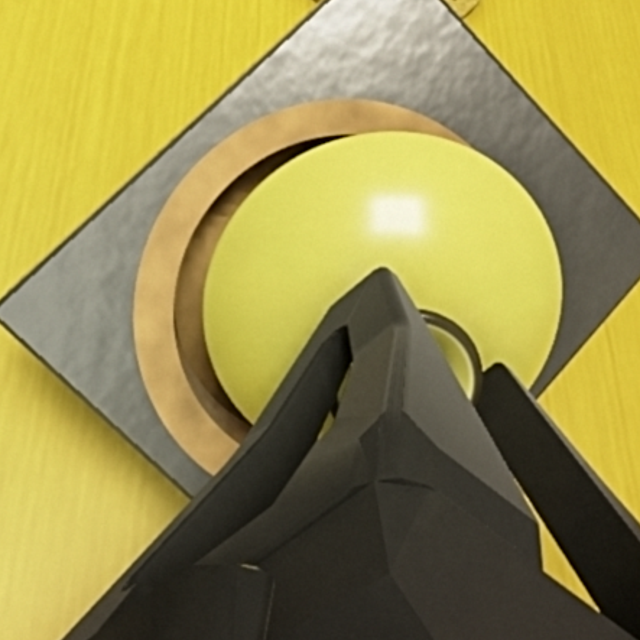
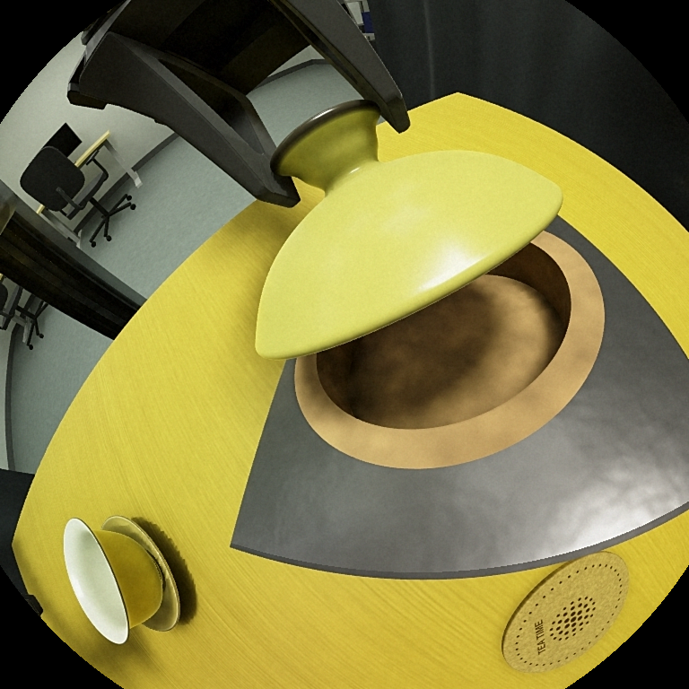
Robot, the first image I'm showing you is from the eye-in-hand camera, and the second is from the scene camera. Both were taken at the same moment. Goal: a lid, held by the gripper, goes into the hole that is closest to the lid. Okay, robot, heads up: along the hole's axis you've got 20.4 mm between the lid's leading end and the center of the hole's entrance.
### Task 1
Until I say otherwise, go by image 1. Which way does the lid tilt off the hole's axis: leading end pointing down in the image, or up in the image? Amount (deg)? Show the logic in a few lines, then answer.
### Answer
Leading end at (386, 303)
10 mm back along its center line: (392, 325)
If it were straight, that would be at (398, 313)
The difference has a component of 11.8 px down in the image
At about 5.01 px/mm, that's 11.8 / 5.01 = 2.4 mm
Its back end leans asin(2.4 / 10) = 14° that way, so its leading end points up in the image
Answer: up, 14°

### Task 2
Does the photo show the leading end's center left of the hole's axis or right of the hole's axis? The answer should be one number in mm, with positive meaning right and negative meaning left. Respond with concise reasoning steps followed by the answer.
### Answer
Leading end at (386, 303), hole at (346, 301)
Gap along the axis ≈ 20.4 mm
Pushed straight in, it lands at (366, 285)
Its miss has a component of 20.8 px right
Scale that way ≈ 4.2 px/mm
Offset = 20.8 / 4.2 = 5.0 mm
Answer: 5.0

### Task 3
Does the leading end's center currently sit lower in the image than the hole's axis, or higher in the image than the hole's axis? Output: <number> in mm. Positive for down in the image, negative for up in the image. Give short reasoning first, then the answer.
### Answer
Leading end at (386, 303), hole at (346, 301)
Gap along the axis ≈ 20.4 mm
Pushed straight in, it lands at (366, 285)
Its miss has a component of 14.4 px up in the image
Scale that way ≈ 4.31 px/mm
Offset = 14.4 / 4.31 = 3.3 mm
Answer: -3.3
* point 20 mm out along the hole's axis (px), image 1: (363, 320)
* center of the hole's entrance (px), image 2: (431, 302)
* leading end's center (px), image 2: (399, 253)
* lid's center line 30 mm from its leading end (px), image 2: (330, 145)
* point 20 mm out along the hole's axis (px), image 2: (403, 243)
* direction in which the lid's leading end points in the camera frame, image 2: [0.53, 0.78, 0.34]
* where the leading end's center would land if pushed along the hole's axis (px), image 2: (429, 316)

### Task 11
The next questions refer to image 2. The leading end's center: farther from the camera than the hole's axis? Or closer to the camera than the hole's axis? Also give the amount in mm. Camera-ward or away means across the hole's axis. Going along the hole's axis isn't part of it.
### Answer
closer, 5.6 mm

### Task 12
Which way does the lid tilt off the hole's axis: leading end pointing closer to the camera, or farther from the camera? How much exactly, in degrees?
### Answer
closer, 15°

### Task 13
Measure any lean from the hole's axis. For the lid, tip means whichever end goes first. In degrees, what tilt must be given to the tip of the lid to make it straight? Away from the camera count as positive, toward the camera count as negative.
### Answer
+15°
